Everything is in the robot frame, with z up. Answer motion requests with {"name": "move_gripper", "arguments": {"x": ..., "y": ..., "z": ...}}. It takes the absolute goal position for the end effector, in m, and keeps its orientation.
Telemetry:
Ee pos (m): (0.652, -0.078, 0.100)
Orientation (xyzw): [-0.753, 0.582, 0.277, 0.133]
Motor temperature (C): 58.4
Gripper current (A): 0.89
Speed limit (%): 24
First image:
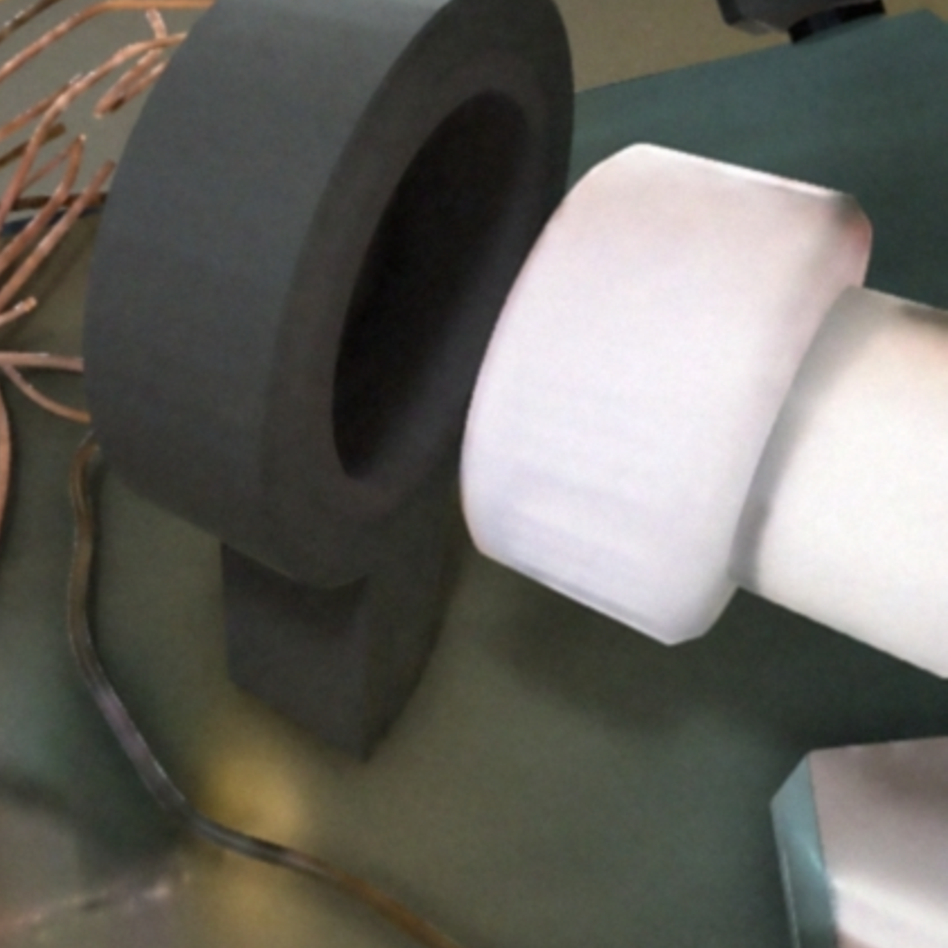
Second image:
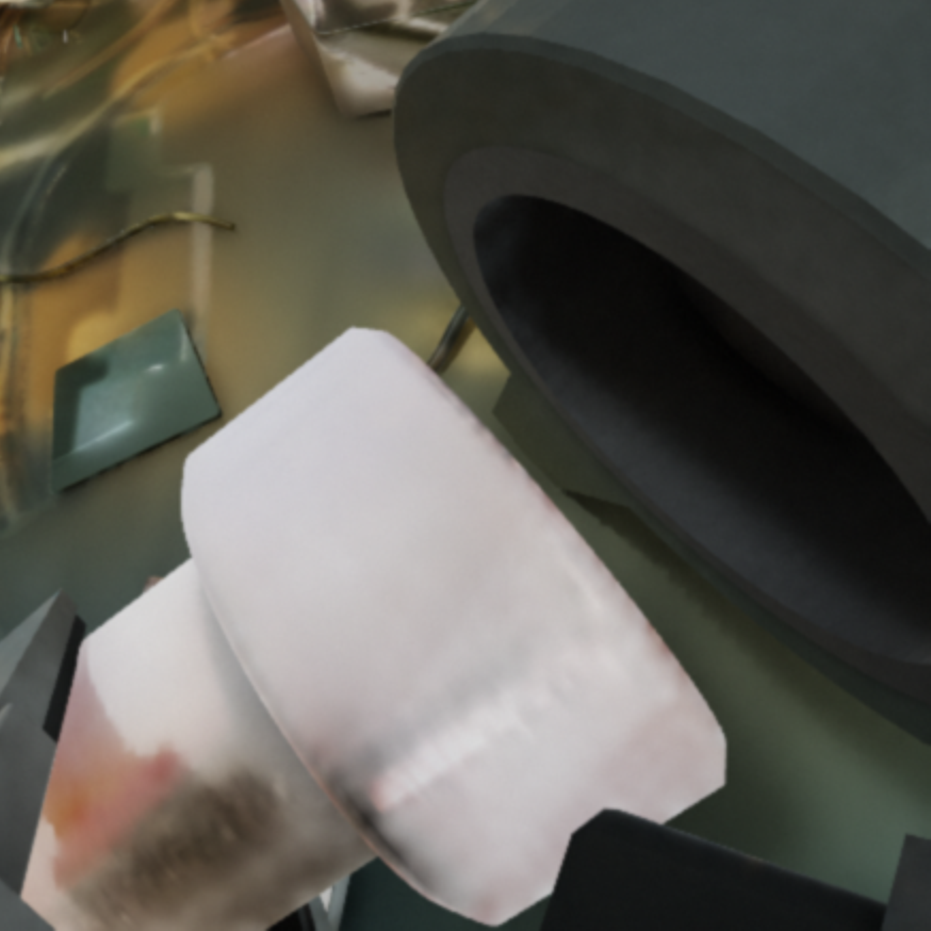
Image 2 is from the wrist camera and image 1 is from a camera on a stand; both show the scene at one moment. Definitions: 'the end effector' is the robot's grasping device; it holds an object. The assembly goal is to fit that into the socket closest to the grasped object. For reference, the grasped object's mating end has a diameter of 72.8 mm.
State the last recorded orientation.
[-0.753, 0.582, 0.277, 0.133]
